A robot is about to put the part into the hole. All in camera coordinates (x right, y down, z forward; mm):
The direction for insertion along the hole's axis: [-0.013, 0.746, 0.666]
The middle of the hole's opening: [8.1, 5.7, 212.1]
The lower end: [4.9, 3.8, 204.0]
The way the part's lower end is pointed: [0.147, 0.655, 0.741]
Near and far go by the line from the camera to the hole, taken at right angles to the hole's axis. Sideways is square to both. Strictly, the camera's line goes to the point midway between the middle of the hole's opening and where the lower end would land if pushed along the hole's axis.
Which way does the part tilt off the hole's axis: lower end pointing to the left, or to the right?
right

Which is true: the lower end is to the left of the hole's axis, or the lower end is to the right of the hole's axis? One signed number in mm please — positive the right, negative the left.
-3.0

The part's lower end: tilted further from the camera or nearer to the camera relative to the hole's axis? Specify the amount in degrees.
7 degrees further

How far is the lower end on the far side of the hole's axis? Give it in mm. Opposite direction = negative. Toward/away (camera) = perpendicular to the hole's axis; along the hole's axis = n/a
-4.9
